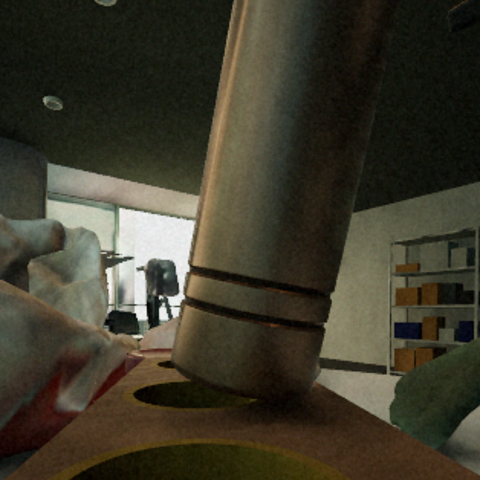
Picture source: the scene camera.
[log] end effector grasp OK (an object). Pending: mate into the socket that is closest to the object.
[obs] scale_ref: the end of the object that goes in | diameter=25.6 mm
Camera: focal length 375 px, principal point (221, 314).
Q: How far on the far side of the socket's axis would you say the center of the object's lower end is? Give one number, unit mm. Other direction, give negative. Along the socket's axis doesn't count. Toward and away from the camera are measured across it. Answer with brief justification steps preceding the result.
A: Bottom at (240, 374), socket at (198, 392)
Gap along the axis ≈ 5.4 mm
Pushed straight in, it lands at (239, 404)
Its miss has a component of 11.8 px nearer to the camera
Scale that way ≈ 1.16 px/mm
Offset = 11.8 / 1.16 = 10.2 mm
=> -10.2

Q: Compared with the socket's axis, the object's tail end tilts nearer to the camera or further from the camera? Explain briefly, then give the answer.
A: If it were straight, the object would be seen about 81° from end-on
It's seen about 75° from end-on
Its tail end leans 81 - 75 = 6° nearer to the camera, so its bottom points further from the camera
=> nearer

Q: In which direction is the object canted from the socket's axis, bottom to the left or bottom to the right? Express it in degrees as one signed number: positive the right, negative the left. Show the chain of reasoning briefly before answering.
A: Bottom at (240, 374)
50 mm back along its center line: (298, 83)
If it were straight, that would be at (243, 97)
The difference has a component of 50.8 px to the right
At about 5.8 px/mm, that's 50.8 / 5.8 = 8.8 mm
Its tail end leans asin(8.8 / 50) = 10° that way, so its bottom points to the left
=> -10

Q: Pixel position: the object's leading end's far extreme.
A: (238, 357)

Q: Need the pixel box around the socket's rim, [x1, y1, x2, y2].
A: [133, 380, 262, 408]

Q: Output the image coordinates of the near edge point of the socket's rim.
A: (194, 408)

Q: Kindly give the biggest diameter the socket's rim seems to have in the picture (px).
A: 129

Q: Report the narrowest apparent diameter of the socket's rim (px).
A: 27

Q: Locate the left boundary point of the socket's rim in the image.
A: (134, 391)

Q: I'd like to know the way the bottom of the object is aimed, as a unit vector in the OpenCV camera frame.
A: [-0.19, 0.97, 0.12]

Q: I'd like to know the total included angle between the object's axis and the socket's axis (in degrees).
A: 12
